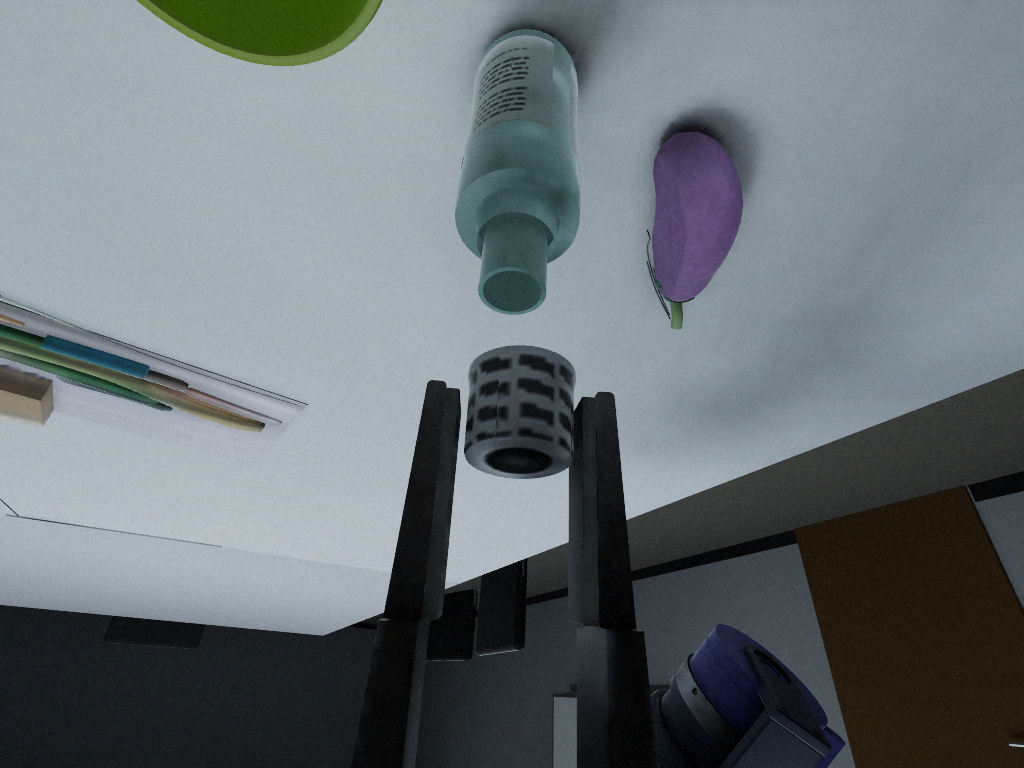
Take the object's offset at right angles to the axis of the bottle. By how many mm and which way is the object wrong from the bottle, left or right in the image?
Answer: 4.0 mm right
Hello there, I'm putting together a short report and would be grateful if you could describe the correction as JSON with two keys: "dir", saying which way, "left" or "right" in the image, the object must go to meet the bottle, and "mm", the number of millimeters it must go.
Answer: {"dir": "left", "mm": 4.0}
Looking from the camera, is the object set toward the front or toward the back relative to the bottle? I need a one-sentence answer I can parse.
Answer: It is set toward the front.
